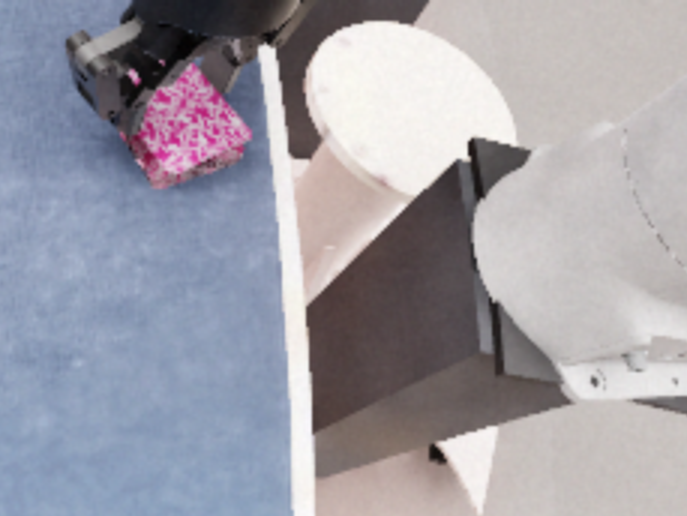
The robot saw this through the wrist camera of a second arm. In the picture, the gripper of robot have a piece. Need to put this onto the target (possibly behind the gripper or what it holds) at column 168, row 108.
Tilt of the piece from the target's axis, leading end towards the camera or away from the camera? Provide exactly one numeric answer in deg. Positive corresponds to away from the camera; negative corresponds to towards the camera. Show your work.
If it were straight, the piece would be seen about 35° from end-on
It's seen about 34° from end-on
Its top leans 35 - 34 = 1° towards the camera, so its leading end points away from the camera
Answer: 1

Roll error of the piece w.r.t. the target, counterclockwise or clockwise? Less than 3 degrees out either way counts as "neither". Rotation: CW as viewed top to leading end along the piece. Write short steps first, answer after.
Across its leading end, its midline runs from [124, 55] to [216, 156]
Matched to the target, that would run from [135, 51] to [204, 161]
So it's rolled about 10° counterclockwise
Answer: Counterclockwise
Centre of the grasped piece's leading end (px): [169, 103]
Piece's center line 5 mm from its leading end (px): [170, 99]
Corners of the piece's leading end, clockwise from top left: [83, 74], [164, 37], [255, 137], [174, 177]
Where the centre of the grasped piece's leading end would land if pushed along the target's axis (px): [168, 108]
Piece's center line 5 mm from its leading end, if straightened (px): [170, 99]
